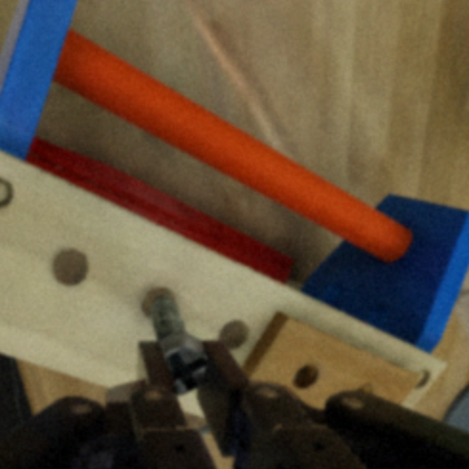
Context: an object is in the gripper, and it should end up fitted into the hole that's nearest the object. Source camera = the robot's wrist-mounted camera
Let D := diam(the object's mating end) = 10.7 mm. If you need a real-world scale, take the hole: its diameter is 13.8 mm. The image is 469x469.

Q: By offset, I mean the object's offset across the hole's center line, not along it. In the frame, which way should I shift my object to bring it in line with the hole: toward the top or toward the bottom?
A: bottom
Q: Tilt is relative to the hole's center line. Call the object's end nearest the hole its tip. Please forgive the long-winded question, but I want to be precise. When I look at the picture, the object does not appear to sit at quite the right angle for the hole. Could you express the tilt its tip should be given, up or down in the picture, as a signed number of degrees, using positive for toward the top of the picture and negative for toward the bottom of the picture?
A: -5°
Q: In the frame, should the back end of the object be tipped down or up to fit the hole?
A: up
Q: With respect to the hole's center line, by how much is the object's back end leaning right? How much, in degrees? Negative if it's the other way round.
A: -12
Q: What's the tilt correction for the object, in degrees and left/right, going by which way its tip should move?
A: 12° left
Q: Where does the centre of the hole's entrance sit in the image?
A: (159, 303)
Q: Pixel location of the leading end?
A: (161, 302)
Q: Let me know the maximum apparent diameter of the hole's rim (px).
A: 35 px
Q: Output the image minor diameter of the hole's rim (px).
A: 30 px
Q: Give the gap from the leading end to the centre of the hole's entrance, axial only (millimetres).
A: 4.7 mm
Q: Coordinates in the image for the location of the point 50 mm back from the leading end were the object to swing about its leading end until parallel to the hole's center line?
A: (215, 356)
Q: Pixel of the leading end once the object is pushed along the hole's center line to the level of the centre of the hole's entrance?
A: (157, 298)
